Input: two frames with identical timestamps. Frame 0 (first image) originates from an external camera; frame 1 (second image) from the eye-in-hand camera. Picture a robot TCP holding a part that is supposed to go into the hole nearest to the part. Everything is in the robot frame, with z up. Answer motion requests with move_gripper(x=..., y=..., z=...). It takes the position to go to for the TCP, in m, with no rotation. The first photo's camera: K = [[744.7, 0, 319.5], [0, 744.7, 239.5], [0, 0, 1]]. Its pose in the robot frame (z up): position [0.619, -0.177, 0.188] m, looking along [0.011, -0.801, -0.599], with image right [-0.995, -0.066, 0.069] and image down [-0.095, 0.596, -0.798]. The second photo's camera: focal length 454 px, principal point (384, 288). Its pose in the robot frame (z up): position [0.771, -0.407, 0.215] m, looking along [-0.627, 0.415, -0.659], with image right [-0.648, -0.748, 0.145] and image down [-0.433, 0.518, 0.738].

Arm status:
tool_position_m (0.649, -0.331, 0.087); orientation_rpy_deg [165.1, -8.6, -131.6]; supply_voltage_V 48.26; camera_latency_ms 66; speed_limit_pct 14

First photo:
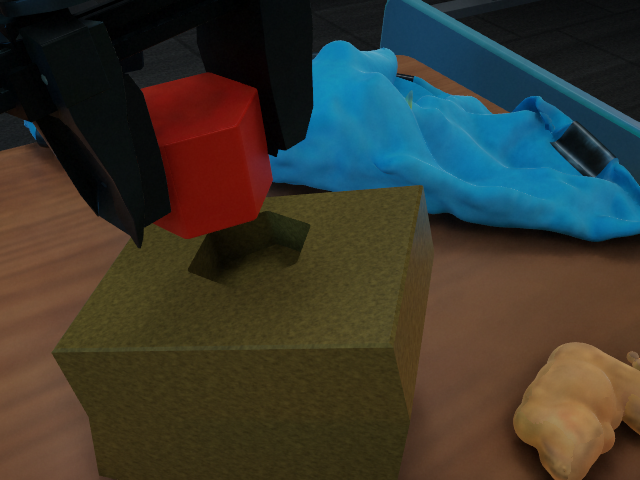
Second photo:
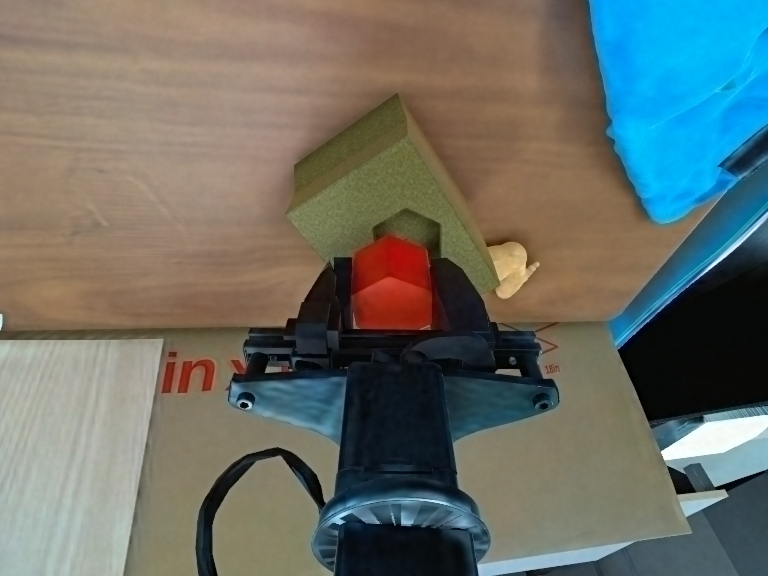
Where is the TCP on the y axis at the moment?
-0.331
